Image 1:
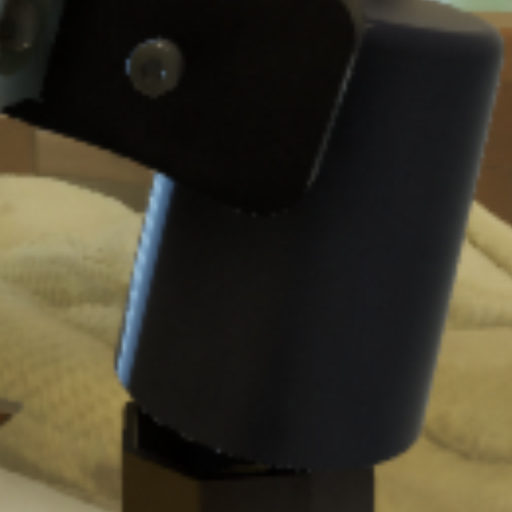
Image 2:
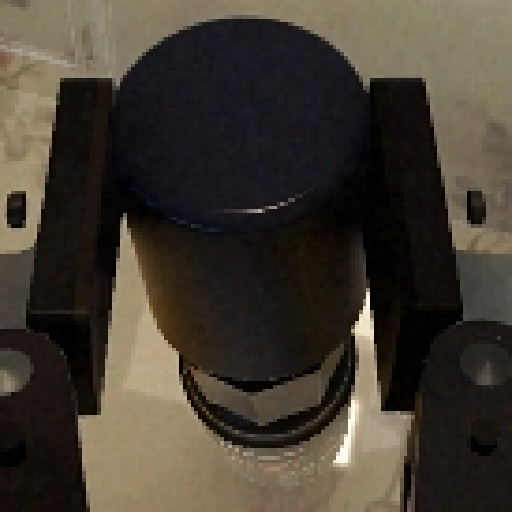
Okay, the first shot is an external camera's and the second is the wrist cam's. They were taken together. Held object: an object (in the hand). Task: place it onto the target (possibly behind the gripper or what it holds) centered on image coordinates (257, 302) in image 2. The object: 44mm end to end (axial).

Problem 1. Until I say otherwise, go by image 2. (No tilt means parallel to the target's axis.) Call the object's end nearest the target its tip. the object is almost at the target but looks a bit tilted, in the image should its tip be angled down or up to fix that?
its tip should be angled up.
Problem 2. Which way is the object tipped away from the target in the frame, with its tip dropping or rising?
dropping
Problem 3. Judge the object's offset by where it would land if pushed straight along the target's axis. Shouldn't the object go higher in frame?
No
